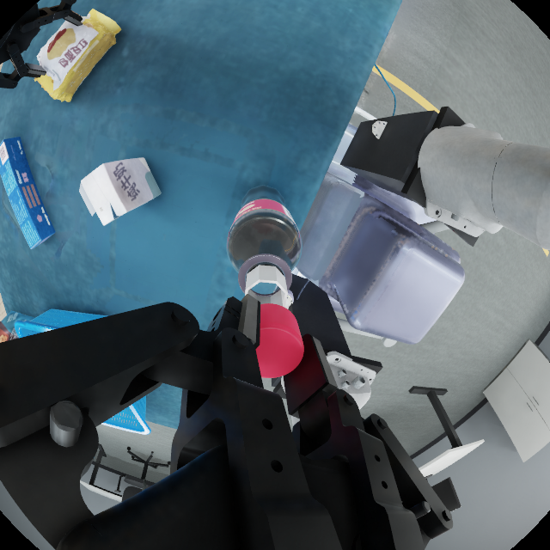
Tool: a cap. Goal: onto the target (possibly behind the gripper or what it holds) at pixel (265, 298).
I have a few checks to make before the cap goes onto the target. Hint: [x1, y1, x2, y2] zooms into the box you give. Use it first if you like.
[190, 270, 320, 400]
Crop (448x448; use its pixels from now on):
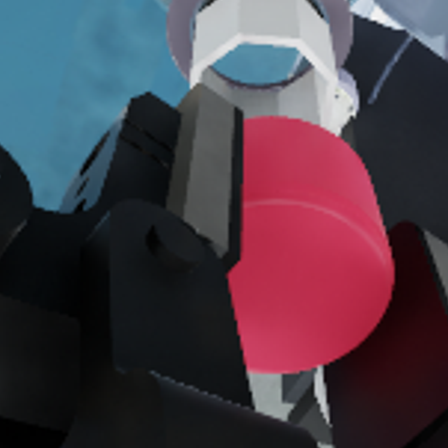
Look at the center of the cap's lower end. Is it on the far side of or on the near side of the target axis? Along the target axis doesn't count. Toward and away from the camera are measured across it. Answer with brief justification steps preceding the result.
Leading end at [270, 209], target at [261, 99]
Gap along the axis ≈ 19.9 mm
Pushed straight on, it lands at [267, 129]
Its miss has a component of 30.4 px to the far side
Scale that way ≈ 5.05 px/mm
Offset = 30.4 / 5.05 = 6.0 mm
So: Far side
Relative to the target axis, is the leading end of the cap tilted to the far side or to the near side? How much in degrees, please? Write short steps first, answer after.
If it were straight, the cap would be seen about 41° from end-on
It's seen about 31° from end-on
Its tail end leans 41 - 31 = 10° to the near side, so its leading end points to the far side
So: Far side, 10 degrees
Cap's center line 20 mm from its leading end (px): [276, 291]
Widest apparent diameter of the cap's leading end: 207 px
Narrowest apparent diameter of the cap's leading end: 175 px
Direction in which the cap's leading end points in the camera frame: [-0.06, -0.32, 0.95]
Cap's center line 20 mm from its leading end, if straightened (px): [275, 311]
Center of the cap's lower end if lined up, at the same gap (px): [264, 177]
